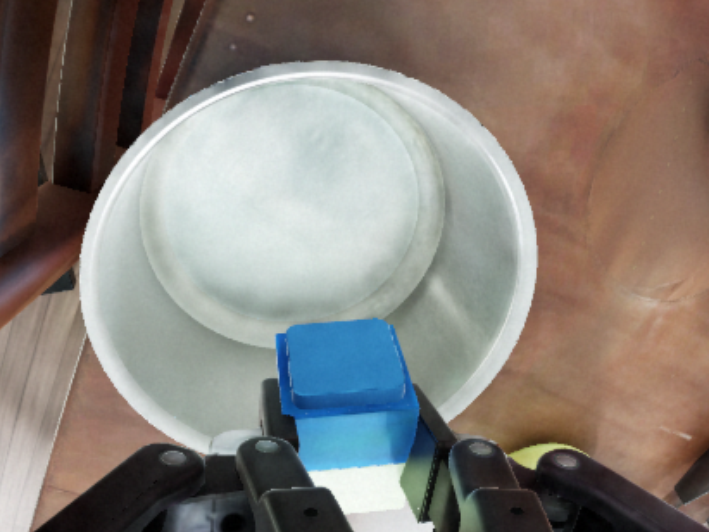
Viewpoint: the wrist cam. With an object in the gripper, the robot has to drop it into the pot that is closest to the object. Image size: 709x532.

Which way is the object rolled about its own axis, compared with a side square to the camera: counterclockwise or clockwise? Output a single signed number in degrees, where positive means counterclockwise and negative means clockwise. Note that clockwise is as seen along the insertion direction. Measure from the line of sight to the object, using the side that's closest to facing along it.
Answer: -8

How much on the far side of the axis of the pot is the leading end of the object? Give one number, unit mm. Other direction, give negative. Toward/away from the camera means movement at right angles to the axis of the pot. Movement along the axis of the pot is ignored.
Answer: 6.0

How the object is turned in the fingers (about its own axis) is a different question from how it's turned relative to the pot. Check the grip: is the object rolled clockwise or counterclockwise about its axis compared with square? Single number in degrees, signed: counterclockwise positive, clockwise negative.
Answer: 8

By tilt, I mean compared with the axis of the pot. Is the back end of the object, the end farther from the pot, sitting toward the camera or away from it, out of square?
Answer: Away from it

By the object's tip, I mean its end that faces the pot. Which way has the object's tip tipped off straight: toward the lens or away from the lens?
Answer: Toward the lens, by 5°.

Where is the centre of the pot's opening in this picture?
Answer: (317, 301)

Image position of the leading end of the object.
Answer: (334, 382)

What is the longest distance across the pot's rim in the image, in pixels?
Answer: 442

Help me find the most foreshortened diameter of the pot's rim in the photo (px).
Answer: 389

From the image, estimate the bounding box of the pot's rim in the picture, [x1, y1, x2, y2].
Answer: [89, 74, 528, 465]

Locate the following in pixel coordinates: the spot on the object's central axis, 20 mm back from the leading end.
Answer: (343, 433)

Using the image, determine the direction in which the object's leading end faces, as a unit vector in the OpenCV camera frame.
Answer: [0.00, -0.63, 0.78]

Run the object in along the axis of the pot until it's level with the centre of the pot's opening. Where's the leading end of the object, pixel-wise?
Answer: (318, 317)

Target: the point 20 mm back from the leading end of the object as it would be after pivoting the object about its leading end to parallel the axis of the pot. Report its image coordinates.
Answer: (344, 429)

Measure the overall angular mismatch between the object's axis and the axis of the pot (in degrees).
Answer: 5
